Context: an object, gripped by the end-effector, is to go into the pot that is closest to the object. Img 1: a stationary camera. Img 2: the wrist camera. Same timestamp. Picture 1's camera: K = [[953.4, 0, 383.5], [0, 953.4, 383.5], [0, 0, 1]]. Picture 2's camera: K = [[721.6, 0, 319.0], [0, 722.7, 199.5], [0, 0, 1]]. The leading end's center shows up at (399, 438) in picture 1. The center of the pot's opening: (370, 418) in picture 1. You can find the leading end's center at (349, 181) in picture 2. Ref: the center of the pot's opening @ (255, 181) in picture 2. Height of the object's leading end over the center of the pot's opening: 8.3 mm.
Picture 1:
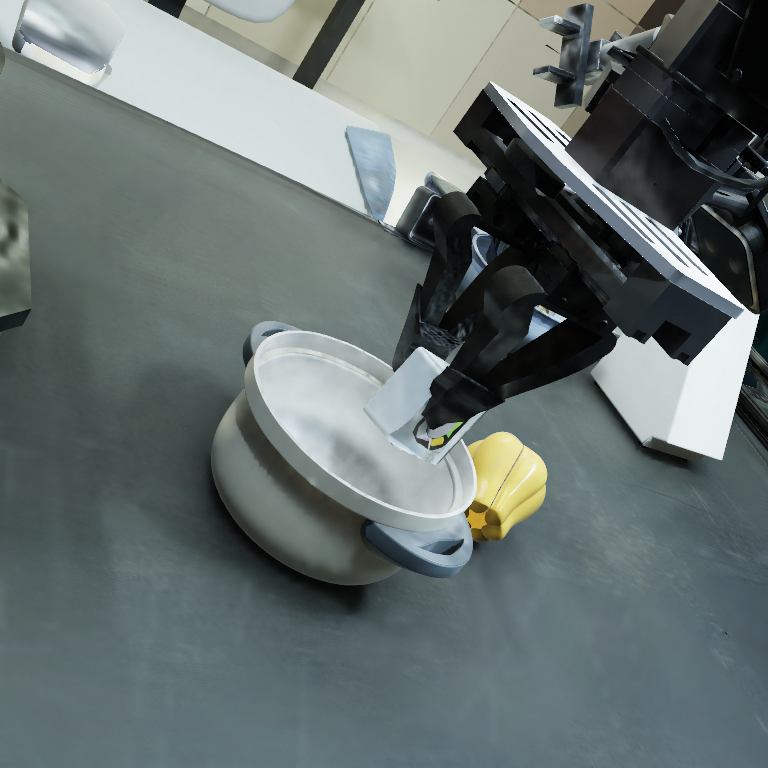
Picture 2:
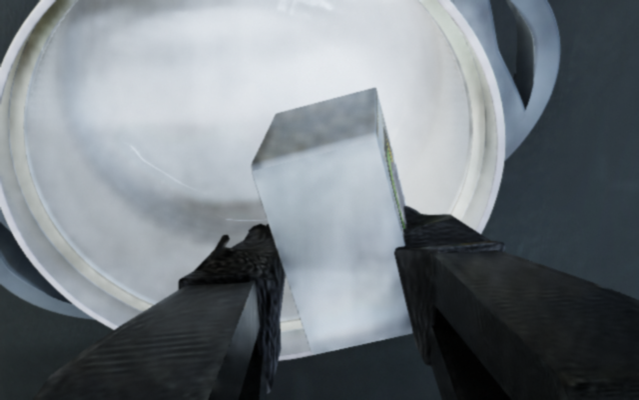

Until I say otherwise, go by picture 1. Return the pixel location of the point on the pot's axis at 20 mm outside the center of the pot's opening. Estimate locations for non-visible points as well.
(394, 386)

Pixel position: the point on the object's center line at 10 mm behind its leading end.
(414, 421)

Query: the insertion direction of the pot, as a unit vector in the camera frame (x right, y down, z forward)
[-0.54, 0.72, 0.42]

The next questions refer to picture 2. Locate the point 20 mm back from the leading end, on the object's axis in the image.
(346, 216)

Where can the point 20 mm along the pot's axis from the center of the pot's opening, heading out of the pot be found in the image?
(256, 232)

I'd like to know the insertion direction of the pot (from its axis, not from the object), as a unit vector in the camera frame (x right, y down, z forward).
[-0.08, -0.56, 0.83]

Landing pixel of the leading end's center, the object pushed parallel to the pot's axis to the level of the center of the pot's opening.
(345, 162)

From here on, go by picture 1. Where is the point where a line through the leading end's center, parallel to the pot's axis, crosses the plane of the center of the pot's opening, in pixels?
(389, 452)

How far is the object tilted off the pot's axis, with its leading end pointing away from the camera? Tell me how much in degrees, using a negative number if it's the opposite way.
-15

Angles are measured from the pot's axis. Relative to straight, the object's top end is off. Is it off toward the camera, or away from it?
away

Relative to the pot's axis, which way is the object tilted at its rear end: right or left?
right

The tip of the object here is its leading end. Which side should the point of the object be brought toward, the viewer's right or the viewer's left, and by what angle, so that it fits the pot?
The viewer's right, 5°

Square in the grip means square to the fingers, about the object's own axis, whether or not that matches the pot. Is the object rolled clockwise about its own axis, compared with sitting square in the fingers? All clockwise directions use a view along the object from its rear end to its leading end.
no

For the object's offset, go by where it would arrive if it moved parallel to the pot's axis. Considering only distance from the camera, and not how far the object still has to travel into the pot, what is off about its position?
It is too close to the camera

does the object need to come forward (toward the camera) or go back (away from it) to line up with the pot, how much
back, 14.2 mm

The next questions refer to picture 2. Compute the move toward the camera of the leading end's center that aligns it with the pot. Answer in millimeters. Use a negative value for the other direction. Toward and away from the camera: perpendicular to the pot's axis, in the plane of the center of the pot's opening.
-2.2

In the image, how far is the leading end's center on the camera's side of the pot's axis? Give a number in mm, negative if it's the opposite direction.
2.2
